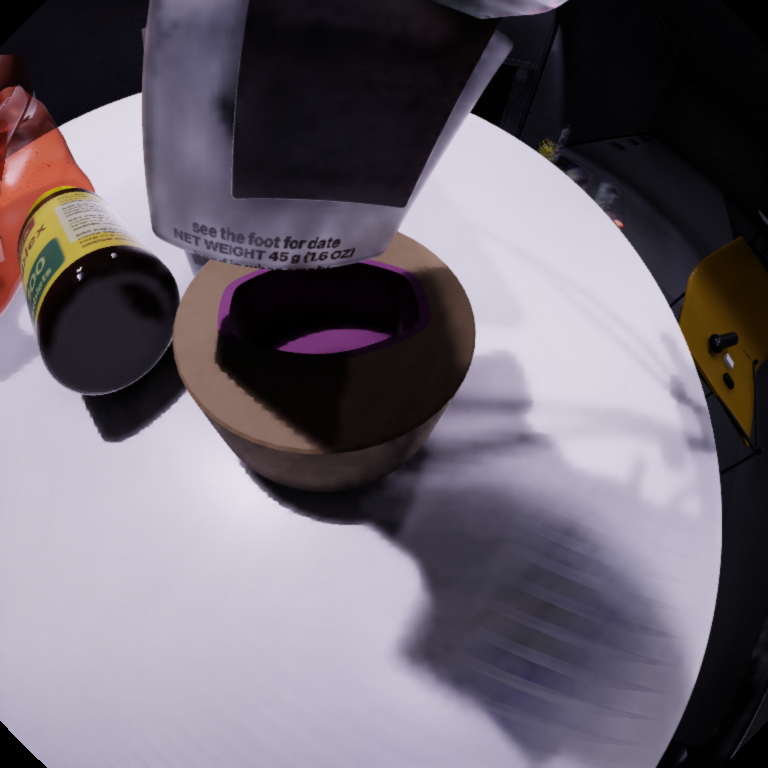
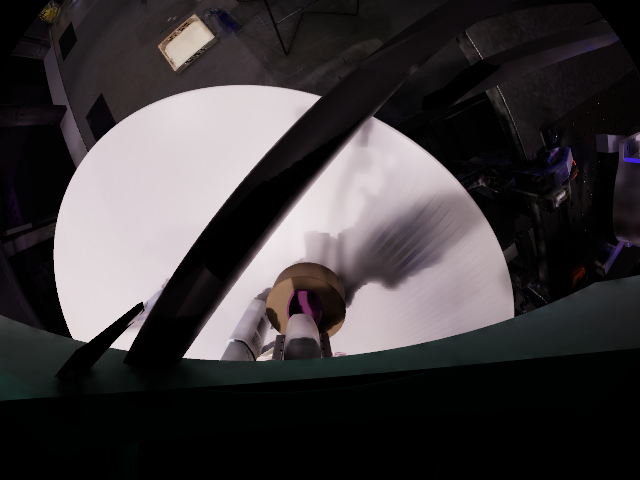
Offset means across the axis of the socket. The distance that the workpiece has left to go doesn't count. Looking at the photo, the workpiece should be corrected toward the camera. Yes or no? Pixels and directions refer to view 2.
Yes
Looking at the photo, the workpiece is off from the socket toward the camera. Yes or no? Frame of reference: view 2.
No
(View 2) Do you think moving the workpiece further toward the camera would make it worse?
No
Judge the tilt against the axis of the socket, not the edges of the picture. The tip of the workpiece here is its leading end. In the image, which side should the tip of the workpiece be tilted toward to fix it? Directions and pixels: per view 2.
Right
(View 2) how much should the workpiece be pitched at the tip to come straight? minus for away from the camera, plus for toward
+15°
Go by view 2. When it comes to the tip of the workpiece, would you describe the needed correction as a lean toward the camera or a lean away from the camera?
Toward
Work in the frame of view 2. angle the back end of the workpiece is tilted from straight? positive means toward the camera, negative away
+15°
